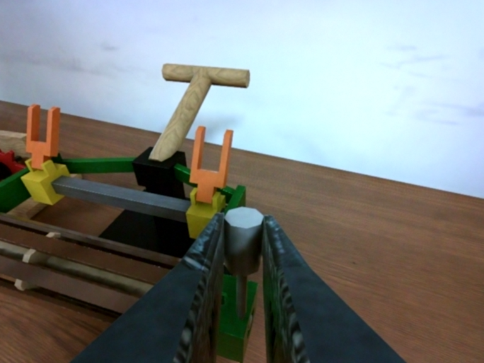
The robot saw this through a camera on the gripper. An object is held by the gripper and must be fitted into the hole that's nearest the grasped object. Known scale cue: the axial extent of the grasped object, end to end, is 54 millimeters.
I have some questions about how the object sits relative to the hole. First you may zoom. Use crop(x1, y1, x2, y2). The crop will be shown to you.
crop(190, 233, 320, 363)
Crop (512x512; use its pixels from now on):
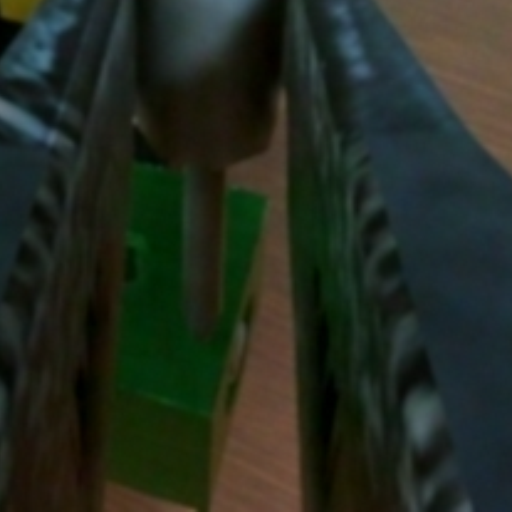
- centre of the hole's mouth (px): [118, 260]
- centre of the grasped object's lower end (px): [200, 337]
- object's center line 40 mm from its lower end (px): [209, 55]
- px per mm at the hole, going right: 8.1
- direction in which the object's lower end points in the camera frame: [-0.02, 0.91, 0.41]
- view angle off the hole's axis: 30°
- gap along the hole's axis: 1.5 mm
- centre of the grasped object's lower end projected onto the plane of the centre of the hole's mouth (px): [200, 343]
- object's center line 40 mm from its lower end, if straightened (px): [203, 121]
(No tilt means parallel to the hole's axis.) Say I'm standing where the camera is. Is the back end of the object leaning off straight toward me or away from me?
Away
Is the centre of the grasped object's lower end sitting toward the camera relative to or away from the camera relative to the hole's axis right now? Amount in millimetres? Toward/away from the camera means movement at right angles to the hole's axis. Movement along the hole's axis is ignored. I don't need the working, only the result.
toward, 10.8 mm
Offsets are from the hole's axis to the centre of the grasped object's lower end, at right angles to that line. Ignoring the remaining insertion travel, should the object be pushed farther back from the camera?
Yes.
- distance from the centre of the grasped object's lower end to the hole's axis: 14.4 mm
